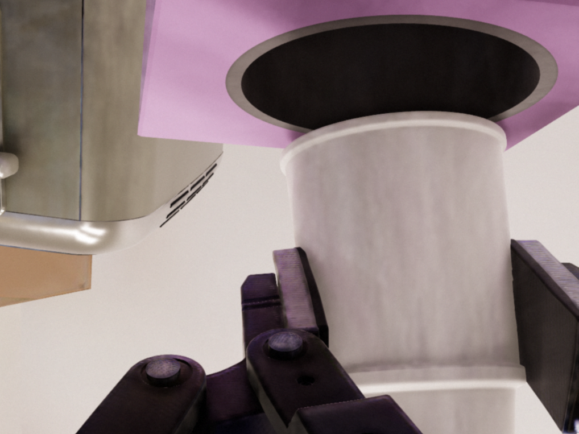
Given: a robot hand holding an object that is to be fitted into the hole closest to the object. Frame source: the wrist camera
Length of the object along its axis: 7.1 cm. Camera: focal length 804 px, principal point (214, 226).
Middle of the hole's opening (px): (385, 88)
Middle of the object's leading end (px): (389, 150)
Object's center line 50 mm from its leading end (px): (414, 394)
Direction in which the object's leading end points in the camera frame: [-0.04, -0.97, 0.24]
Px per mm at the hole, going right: 5.7
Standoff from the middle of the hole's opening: 3.5 mm
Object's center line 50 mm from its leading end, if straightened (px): (391, 395)
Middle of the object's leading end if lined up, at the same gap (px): (385, 106)
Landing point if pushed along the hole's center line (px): (389, 134)

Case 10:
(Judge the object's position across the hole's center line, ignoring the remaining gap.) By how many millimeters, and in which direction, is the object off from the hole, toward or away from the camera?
25.1 mm away from the camera

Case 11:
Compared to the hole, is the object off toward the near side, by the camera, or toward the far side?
Toward the far side, 25.1 mm.

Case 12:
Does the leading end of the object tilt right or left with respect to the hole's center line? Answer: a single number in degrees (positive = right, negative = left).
-5

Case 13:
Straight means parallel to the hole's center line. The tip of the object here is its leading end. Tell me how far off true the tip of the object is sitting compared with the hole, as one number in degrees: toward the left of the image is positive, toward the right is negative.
5°
